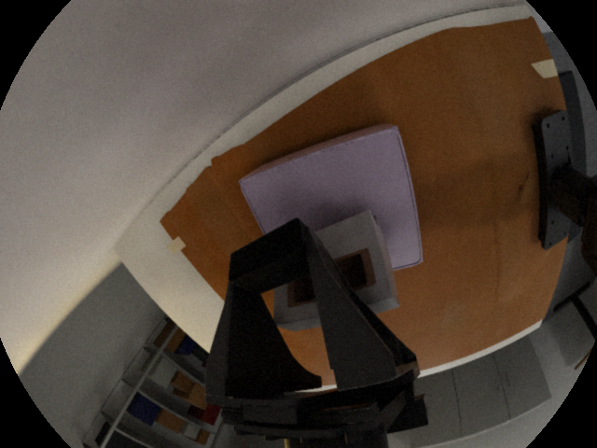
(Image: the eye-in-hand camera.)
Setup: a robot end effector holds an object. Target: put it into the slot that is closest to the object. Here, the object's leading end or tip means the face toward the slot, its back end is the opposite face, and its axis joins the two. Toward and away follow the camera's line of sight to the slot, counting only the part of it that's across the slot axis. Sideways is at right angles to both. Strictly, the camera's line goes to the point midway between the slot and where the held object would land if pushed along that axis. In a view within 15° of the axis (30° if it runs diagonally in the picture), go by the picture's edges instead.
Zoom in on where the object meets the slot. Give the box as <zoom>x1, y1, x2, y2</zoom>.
<zoom>230, 150, 440, 360</zoom>
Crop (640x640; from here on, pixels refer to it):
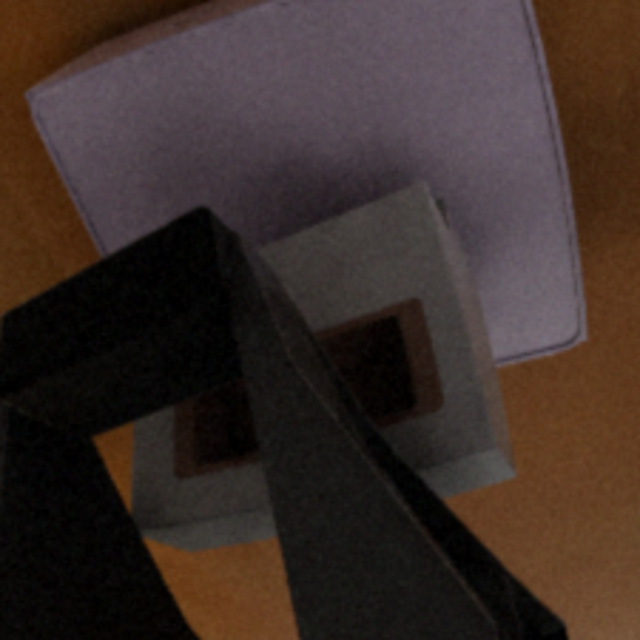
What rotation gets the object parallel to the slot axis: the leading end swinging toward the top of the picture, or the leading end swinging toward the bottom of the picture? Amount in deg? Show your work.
Leading end at (176, 363)
20 mm back along its center line: (111, 319)
If it were straight, that would be at (112, 318)
The difference has a component of 1.4 px toward the bottom of the picture
At about 5.54 px/mm, that's 1.4 / 5.54 = 0.3 mm
Its back end leans asin(0.3 / 20) = 1° that way, so its leading end points toward the top of the picture
So: down, 1 degree
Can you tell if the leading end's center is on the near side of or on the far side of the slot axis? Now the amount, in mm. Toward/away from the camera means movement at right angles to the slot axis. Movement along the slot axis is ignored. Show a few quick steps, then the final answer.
Leading end at (176, 363), slot at (294, 394)
Gap along the axis ≈ 25.9 mm
Pushed straight in, it lands at (241, 407)
Its miss has a component of 34.2 px to the far side
Scale that way ≈ 3.6 px/mm
Offset = 34.2 / 3.6 = 9.5 mm
So: far side, 9.5 mm
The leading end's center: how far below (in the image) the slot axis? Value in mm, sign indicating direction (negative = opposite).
9.3
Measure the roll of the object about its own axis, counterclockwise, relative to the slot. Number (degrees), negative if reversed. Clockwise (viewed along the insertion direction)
5
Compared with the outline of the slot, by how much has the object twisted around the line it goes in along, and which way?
Anticlockwise, 5°.
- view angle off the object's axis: 44 degrees
